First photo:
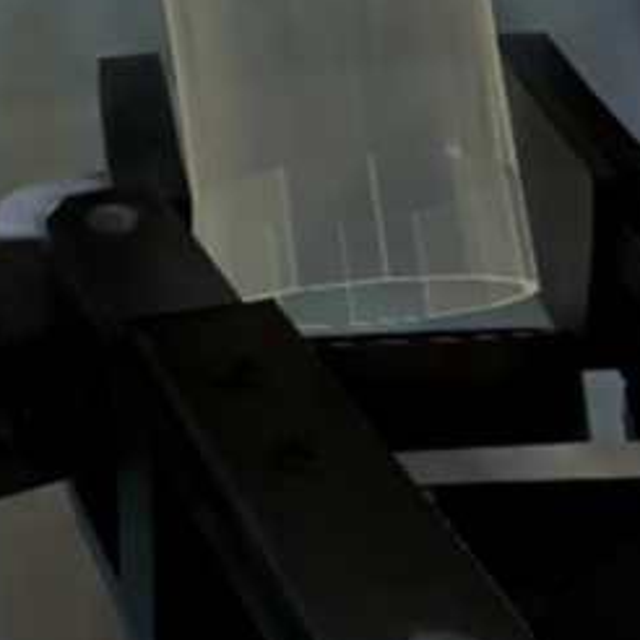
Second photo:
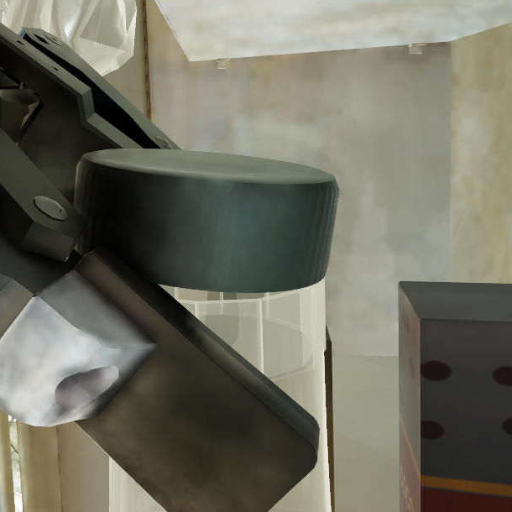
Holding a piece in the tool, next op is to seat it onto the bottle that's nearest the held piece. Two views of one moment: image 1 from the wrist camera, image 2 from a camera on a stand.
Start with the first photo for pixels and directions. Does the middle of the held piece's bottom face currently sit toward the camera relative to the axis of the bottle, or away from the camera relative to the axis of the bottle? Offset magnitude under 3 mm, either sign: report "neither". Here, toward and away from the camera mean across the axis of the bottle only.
neither

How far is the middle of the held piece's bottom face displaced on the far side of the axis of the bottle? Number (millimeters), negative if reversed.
-2.4

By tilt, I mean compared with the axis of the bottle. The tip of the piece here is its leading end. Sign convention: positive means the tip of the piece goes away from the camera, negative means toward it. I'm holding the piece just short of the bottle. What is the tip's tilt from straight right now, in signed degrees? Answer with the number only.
-7.5

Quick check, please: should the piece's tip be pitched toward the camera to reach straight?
No

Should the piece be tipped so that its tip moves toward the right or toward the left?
Its tip should move toward the left.

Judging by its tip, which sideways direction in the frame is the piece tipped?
Right
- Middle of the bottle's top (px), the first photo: (368, 305)
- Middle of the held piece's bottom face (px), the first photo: (368, 336)
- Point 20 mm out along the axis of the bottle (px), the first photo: (395, 506)
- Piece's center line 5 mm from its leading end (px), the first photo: (373, 386)
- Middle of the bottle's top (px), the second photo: (209, 273)
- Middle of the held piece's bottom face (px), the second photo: (194, 253)
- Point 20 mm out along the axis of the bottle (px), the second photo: (205, 152)
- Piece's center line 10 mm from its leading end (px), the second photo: (200, 194)
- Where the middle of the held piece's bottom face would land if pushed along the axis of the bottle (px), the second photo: (195, 273)
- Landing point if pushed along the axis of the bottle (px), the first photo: (363, 302)
